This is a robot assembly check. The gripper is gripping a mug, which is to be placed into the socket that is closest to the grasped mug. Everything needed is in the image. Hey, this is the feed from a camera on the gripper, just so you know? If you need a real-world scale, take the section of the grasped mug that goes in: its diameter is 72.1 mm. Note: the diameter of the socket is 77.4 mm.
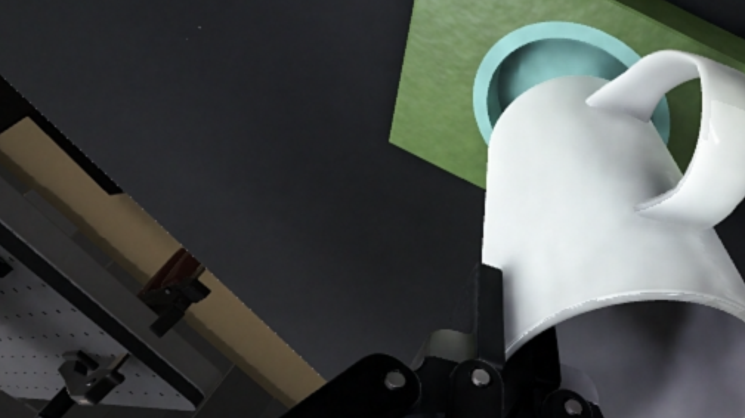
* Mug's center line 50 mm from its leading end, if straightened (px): (531, 227)
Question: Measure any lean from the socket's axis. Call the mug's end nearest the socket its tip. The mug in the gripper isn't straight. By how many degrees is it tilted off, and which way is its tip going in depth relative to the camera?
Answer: 14°, tip away from the camera
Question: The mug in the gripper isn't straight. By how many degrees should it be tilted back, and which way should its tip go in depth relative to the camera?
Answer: 14°, tip toward the camera
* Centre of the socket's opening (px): (567, 120)
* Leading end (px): (569, 149)
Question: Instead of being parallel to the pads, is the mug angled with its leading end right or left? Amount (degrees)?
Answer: Left, 3 degrees
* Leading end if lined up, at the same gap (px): (556, 140)
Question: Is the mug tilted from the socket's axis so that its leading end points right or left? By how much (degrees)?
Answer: Left, 20 degrees
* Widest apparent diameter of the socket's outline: 173 px
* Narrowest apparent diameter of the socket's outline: 143 px
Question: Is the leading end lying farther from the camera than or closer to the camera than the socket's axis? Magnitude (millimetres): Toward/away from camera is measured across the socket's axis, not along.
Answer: Farther, 1.3 mm
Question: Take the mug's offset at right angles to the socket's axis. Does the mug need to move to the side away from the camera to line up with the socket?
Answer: No
